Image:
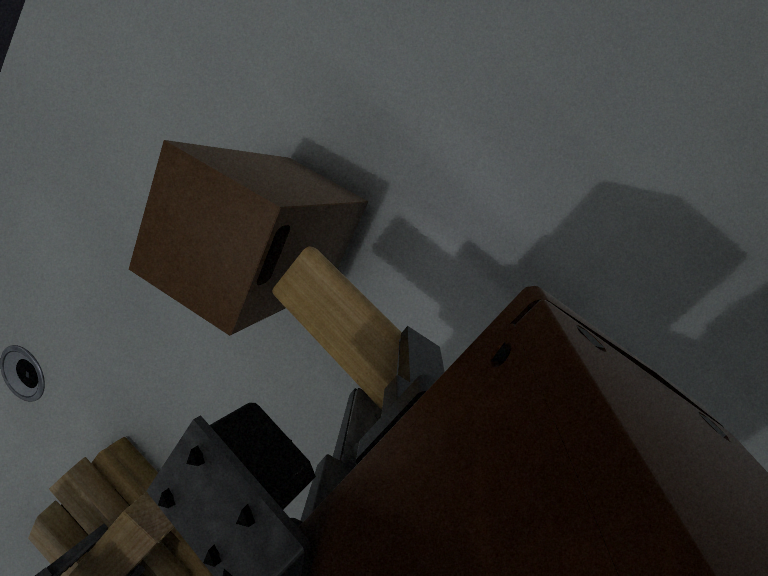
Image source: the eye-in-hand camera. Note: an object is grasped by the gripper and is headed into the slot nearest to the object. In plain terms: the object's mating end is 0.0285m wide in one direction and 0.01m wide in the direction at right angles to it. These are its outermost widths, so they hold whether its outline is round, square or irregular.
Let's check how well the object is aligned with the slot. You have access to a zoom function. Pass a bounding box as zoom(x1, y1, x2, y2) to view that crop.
zoom(230, 190, 460, 420)
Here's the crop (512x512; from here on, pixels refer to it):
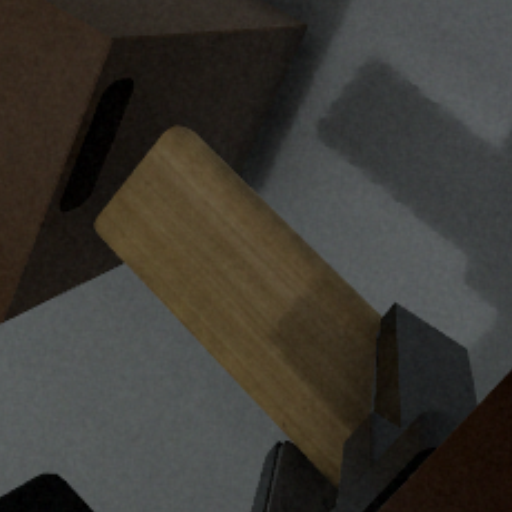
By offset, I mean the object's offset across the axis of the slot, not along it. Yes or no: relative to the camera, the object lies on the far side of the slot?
Yes
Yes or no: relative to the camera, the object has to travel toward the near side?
Yes
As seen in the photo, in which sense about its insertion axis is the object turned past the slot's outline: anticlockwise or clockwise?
clockwise
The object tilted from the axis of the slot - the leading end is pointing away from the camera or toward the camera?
Away
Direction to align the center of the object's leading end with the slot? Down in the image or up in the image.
Up
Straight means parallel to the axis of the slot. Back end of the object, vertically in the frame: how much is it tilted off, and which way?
13°, down
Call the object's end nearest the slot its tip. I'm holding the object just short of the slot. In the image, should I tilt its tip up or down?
Down
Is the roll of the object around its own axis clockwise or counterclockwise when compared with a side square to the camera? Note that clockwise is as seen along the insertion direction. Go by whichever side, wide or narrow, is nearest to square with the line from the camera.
Counterclockwise
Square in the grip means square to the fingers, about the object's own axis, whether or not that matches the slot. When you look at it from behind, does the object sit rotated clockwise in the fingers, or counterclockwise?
clockwise
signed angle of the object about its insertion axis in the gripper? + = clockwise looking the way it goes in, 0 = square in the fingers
+10°
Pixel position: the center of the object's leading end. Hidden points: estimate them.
(139, 176)
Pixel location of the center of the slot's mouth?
(96, 146)
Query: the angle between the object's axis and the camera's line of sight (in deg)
65 deg
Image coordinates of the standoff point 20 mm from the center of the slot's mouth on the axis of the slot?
(178, 195)
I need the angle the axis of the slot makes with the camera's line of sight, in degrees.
66 deg
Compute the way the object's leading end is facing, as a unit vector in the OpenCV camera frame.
[-0.70, -0.67, 0.26]
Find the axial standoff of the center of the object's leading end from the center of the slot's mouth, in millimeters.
10 mm
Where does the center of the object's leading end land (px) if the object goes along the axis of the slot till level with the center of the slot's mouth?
(99, 152)
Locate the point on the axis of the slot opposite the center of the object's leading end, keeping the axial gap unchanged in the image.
(137, 170)
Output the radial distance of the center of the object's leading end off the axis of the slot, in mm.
3 mm
